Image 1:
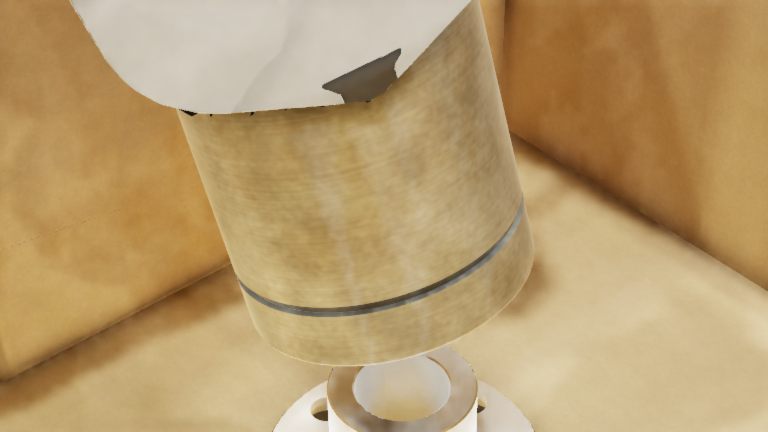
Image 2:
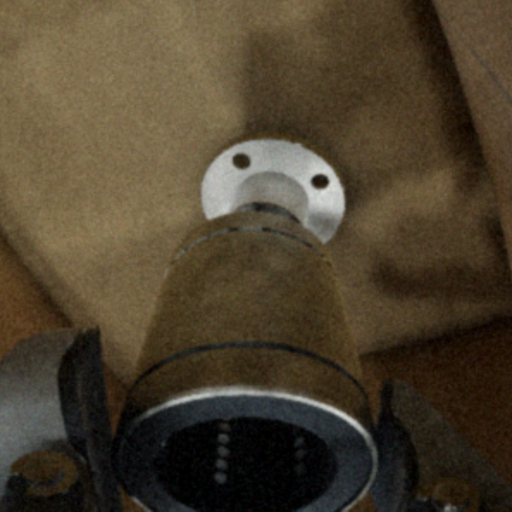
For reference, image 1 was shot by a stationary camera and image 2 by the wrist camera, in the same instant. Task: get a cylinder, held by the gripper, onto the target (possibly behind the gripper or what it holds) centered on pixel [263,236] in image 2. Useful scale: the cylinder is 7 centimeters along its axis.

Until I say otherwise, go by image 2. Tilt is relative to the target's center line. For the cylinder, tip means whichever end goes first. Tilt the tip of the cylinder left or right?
Right
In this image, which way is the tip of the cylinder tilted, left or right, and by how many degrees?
Left, 7.0 degrees
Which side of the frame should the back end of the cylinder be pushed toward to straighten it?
Left
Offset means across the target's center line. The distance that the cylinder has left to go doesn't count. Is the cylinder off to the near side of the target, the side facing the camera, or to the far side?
near
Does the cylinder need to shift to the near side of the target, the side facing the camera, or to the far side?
far
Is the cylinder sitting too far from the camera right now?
No
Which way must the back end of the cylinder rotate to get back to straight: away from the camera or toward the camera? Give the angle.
Away from the camera, 12.3°
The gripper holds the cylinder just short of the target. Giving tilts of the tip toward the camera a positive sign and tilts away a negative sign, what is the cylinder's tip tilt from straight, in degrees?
-12.3°
